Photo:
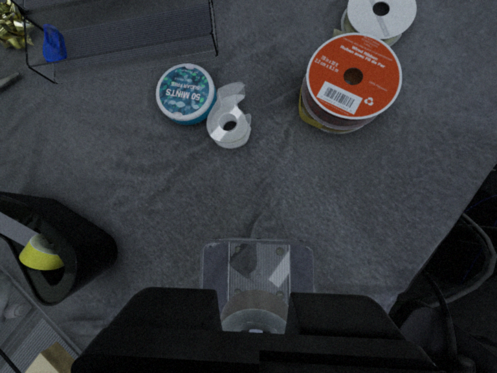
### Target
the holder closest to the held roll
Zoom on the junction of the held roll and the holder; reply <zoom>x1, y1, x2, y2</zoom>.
<zoom>150, 173, 350, 373</zoom>
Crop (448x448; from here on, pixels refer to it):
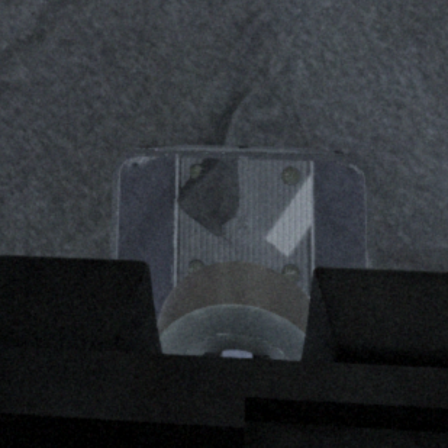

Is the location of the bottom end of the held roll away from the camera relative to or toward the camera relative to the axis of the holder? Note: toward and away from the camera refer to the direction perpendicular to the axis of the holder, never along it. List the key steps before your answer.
Leading end at [239, 335], holder at [238, 289]
Gap along the axis ≈ 20.8 mm
Pushed straight in, it lands at [241, 301]
Its miss has a component of 11.8 px away from the camera
Scale that way ≈ 2.81 px/mm
Offset = 11.8 / 2.81 = 4.2 mm
Answer: Away

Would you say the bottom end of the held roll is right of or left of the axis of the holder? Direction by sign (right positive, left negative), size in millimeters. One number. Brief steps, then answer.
Leading end at [239, 335], holder at [238, 289]
Gap along the axis ≈ 20.8 mm
Pushed straight in, it lands at [241, 301]
Its miss has a component of 3.6 px right
Scale that way ≈ 2.68 px/mm
Offset = 3.6 / 2.68 = 1.3 mm
Answer: 1.3

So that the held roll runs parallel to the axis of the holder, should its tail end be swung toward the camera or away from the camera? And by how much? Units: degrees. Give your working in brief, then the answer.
Leading end at [239, 335]
10 mm back along its center line: [238, 363]
If it were straight, that would be at [238, 355]
The difference has a component of 8.4 px away from the camera
At about 3.53 px/mm, that's 8.4 / 3.53 = 2.4 mm
Its tail end leans asin(2.4 / 10) = 14° that way, so its leading end points toward the camera
Answer: Toward, 14°

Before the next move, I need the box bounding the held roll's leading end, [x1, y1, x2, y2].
[158, 260, 322, 406]

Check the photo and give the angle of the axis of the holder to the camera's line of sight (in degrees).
26°

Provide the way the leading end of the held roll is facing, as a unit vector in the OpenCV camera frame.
[0.08, -0.14, 0.99]
